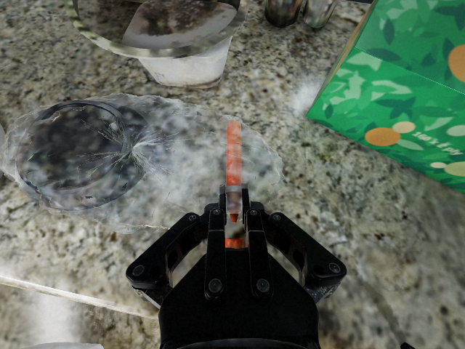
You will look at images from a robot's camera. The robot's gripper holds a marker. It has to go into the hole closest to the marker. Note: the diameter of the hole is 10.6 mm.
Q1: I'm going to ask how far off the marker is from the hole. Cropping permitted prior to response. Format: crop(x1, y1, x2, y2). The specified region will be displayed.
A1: crop(200, 170, 300, 270)
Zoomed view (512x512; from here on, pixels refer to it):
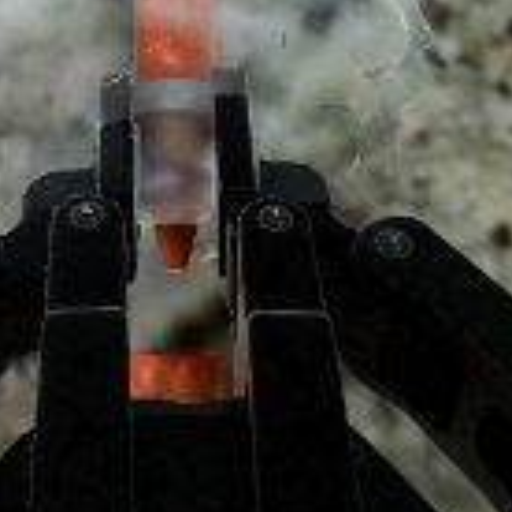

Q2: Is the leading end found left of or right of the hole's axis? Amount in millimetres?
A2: left, 0.2 mm

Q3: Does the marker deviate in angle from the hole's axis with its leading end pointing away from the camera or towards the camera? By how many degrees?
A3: towards, 5 degrees

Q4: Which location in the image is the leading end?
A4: [175, 271]

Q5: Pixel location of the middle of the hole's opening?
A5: [175, 352]

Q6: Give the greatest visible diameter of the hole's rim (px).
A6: 54 px

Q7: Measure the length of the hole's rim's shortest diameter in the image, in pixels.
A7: 5 px

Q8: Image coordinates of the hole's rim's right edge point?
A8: [203, 352]

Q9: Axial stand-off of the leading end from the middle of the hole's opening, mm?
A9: 15.2 mm

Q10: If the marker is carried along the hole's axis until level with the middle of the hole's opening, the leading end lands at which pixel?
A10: [174, 356]
